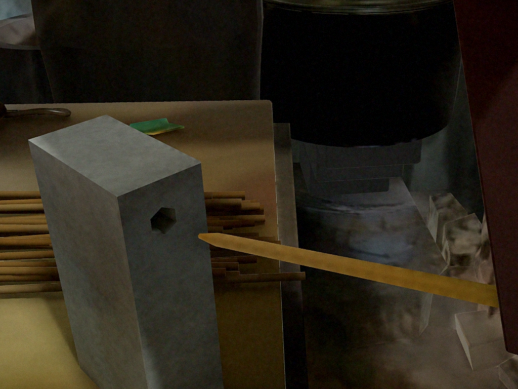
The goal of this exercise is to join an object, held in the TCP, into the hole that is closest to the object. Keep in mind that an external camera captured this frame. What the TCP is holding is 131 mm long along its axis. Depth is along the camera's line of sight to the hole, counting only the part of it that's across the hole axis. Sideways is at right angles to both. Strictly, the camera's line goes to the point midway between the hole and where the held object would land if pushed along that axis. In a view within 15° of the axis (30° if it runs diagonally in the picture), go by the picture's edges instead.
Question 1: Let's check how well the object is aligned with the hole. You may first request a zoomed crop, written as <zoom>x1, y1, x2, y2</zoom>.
<zoom>80, 160, 260, 340</zoom>
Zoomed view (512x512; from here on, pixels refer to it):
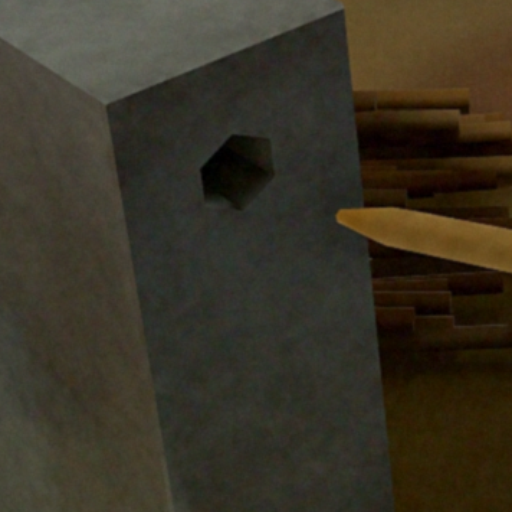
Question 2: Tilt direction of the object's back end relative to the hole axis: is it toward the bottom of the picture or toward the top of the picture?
up
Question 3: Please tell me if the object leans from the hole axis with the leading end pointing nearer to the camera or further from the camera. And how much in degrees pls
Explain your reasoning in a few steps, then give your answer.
Leading end at [341, 216]
20 mm back along its center line: [468, 242]
If it were straight, that would be at [473, 297]
The difference has a component of 27.0 px nearer to the camera
At about 7.27 px/mm, that's 27.0 / 7.27 = 3.7 mm
Its back end leans asin(3.7 / 20) = 11° that way, so its leading end points further from the camera
So: further, 11°
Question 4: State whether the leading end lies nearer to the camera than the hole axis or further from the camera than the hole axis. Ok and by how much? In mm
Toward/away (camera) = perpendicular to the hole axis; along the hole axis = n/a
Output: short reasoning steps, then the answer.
Leading end at [341, 216], hole at [238, 172]
Gap along the axis ≈ 14.8 mm
Pushed straight in, it lands at [255, 163]
Its miss has a component of 9.7 px further from the camera
Scale that way ≈ 7.29 px/mm
Offset = 9.7 / 7.29 = 1.3 mm
So: further, 1.3 mm
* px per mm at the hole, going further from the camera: 7.3
